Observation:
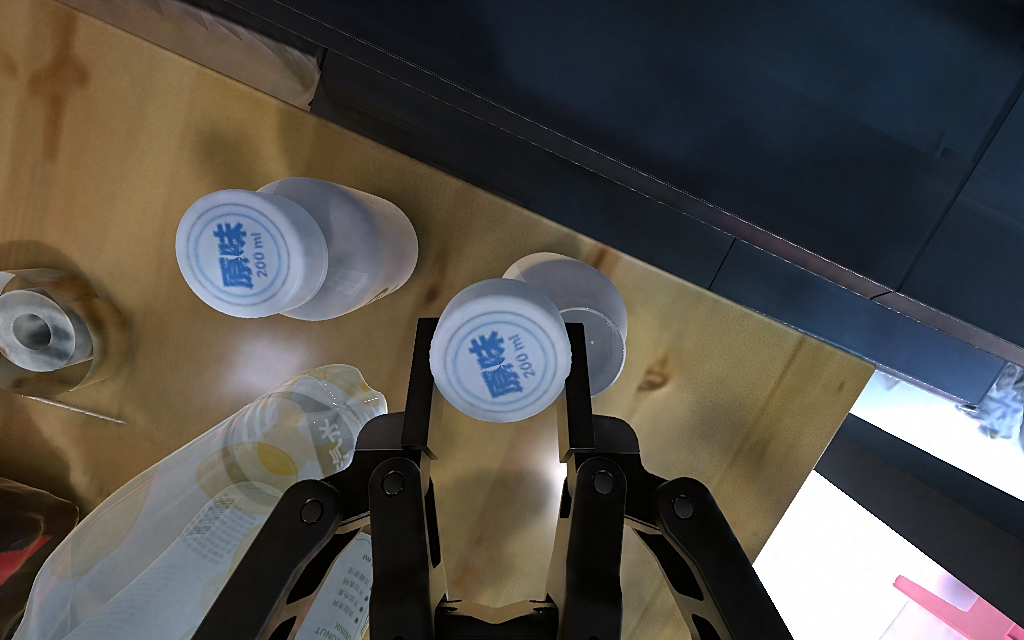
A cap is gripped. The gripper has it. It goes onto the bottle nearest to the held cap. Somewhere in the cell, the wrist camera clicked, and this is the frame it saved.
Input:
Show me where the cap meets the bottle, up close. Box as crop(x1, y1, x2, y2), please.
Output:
crop(270, 80, 750, 560)
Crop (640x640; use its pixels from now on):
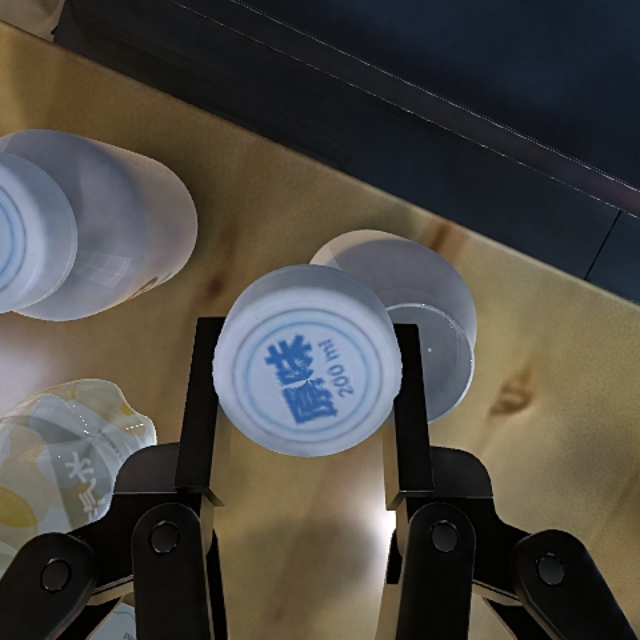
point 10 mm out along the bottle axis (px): [415, 378]
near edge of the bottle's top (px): [389, 302]
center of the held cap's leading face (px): [308, 346]
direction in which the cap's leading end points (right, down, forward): [-0.01, -0.35, 0.94]

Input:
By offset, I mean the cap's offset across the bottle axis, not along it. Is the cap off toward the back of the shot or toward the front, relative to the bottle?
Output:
Toward the front

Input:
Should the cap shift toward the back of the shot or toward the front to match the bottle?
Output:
Toward the back
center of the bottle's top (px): [407, 366]
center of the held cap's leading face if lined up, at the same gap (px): [412, 373]

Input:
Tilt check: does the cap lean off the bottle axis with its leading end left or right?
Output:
right

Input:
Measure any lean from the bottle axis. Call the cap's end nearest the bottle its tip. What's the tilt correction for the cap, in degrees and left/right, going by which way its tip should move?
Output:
3° left

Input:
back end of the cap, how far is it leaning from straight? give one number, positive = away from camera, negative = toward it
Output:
+8°
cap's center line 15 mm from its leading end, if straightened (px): [307, 364]
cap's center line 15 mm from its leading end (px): [307, 375]
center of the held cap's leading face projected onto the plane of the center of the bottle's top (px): [309, 340]
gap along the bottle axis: 6 mm
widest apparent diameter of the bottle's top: 134 px
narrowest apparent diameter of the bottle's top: 127 px
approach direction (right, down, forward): [-0.01, -0.20, 0.98]
